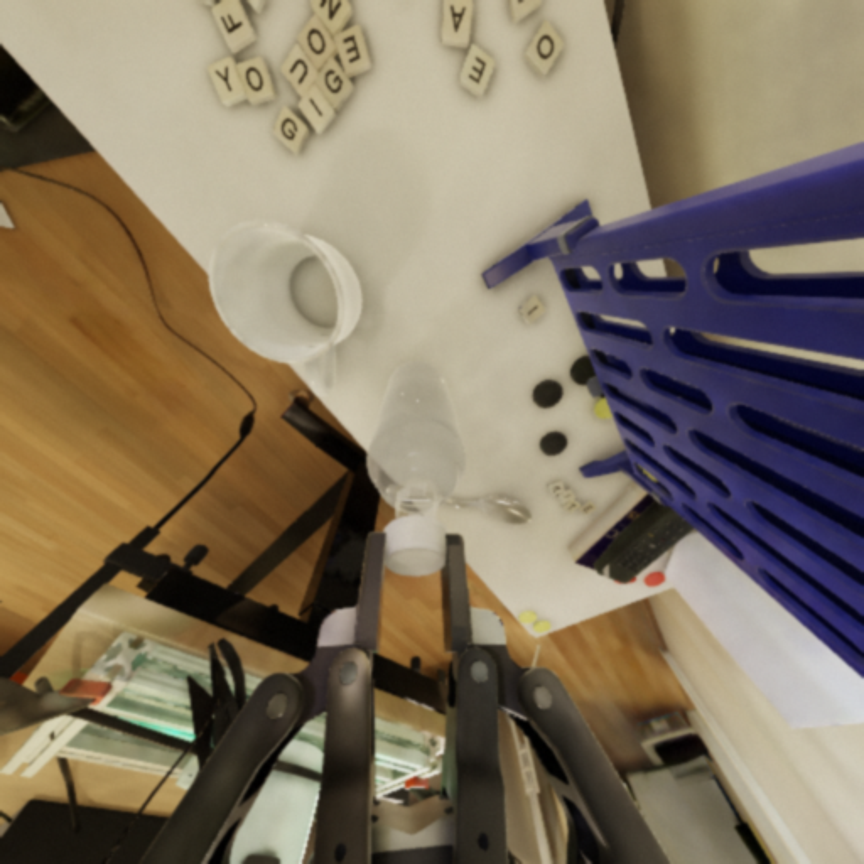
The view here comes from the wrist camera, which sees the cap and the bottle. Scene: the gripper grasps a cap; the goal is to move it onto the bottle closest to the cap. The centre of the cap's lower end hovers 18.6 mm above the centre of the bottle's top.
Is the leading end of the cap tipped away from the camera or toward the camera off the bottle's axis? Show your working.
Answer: Leading end at (415, 533)
10 mm back along its center line: (415, 555)
If it were straight, that would be at (415, 552)
The difference has a component of 3.8 px away from the camera
At about 1.69 px/mm, that's 3.8 / 1.69 = 2.2 mm
Its rear end leans asin(2.2 / 10) = 13° that way, so its leading end points toward the camera
So: toward
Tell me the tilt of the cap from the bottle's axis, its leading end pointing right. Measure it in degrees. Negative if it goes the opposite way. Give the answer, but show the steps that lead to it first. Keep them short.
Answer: Leading end at (415, 533)
10 mm back along its center line: (415, 555)
If it were straight, that would be at (415, 552)
The difference has a component of 0.1 px right
At about 2.44 px/mm, that's 0.1 / 2.44 = 0.0 mm
Its rear end leans asin(0.0 / 10) = 0° that way
So: 0
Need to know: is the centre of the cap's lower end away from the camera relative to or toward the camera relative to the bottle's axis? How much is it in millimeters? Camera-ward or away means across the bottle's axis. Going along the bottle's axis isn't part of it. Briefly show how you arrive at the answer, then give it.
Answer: Leading end at (415, 533), bottle at (416, 511)
Gap along the axis ≈ 18.6 mm
Pushed straight on, it lands at (416, 504)
Its miss has a component of 6.7 px toward the camera
Scale that way ≈ 1.54 px/mm
Offset = 6.7 / 1.54 = 4.4 mm
So: 4.4 mm toward
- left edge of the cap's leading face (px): (383, 533)
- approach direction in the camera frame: [-0.03, -0.46, 0.89]
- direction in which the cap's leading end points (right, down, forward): [-0.03, -0.64, 0.76]
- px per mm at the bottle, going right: 2.0
